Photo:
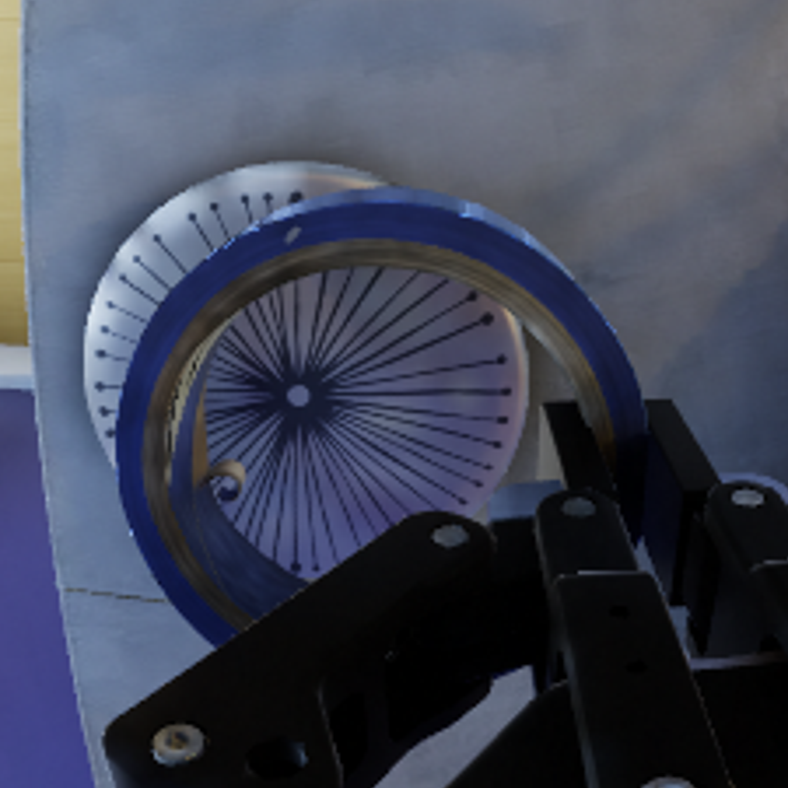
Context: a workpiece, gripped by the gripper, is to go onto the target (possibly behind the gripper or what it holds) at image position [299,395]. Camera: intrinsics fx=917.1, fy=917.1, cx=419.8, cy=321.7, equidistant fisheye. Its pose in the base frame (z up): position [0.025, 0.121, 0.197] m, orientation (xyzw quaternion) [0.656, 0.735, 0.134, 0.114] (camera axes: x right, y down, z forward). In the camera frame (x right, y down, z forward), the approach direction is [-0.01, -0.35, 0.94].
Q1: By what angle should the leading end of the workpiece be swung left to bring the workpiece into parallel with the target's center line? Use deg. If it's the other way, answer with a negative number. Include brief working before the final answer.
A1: Leading end at [385, 432]
20 mm back along its center line: [380, 472]
If it were straight, that would be at [382, 483]
The difference has a component of 3.6 px left
At about 5.7 px/mm, that's 3.6 / 5.7 = 0.6 mm
Its back end leans asin(0.6 / 20) = 2° that way, so its leading end points right
Final answer: 2
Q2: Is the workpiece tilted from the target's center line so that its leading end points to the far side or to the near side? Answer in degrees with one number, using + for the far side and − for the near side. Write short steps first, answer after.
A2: If it were straight, the workpiece would be seen about 27° from end-on
It's seen about 21° from end-on
Its back end leans 27 - 21 = 6° to the near side, so its leading end points to the far side
Final answer: 6
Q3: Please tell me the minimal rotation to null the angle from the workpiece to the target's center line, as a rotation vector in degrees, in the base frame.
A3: [-1, 6, 0]
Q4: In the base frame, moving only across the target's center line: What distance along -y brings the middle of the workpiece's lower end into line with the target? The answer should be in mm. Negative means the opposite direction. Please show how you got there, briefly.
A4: Move right ≈ -18.9 mm, along [0.07, 1.00, 0.00]
Move to the far side ≈ 9.2 mm, along [1.00, -0.07, 0.00]
y: -18.9 × 1.0 + 9.2 × -0.07 = -19.5 mm
Final answer: 19.5
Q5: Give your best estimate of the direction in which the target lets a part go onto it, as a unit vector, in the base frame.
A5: [0.00, 0.00, -1.00]
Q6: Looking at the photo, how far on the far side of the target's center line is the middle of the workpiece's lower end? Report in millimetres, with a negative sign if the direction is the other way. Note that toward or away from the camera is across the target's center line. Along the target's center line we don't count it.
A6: -9.2
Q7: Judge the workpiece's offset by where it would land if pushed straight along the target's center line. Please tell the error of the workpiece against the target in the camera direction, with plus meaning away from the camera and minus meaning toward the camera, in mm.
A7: -9.2 mm
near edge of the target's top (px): [334, 172]
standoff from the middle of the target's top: 28.8 mm
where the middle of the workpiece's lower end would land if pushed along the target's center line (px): [388, 373]
